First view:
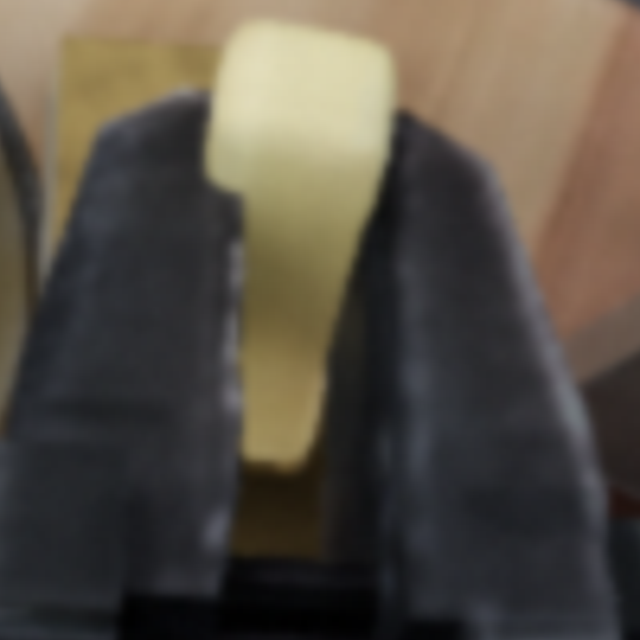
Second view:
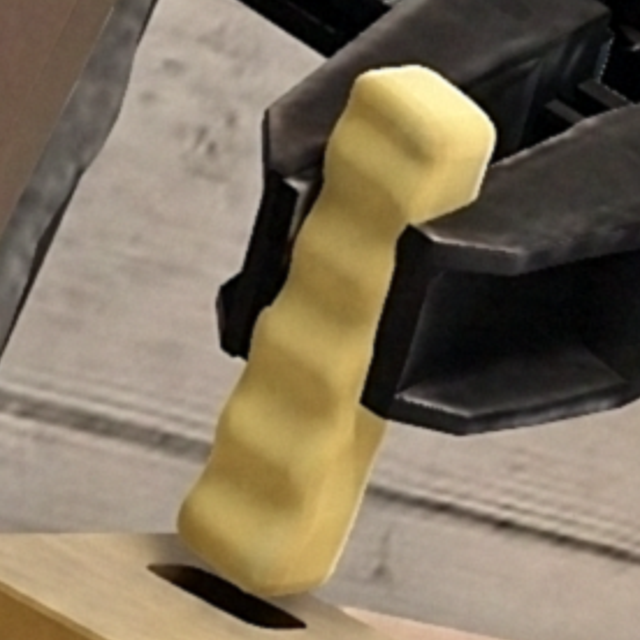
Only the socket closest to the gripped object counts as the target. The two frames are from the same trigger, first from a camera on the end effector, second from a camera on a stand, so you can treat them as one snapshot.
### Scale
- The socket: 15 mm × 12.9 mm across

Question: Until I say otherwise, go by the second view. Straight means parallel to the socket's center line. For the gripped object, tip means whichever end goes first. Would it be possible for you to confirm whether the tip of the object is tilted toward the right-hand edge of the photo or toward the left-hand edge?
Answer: It is tilted toward the right-hand edge.
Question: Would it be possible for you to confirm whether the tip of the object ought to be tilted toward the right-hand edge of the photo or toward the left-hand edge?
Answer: It ought to be tilted toward the left-hand edge.
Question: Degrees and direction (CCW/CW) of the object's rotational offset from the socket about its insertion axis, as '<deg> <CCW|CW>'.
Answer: 10 CW
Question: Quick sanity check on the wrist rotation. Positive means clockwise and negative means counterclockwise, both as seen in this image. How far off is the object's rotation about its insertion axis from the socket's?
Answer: 10°
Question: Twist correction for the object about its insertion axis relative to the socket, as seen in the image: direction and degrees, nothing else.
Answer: counterclockwise 10°
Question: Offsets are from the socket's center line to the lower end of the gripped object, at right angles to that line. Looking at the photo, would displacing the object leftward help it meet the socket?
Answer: Yes
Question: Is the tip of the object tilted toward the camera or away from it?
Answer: away
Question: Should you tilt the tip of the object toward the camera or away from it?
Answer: toward
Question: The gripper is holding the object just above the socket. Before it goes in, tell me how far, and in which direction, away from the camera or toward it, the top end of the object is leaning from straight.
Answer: 16 degrees, toward the camera
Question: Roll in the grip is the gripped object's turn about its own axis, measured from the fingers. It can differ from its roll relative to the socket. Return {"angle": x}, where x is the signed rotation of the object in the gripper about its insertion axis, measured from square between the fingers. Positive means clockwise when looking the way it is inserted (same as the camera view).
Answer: {"angle": 6}
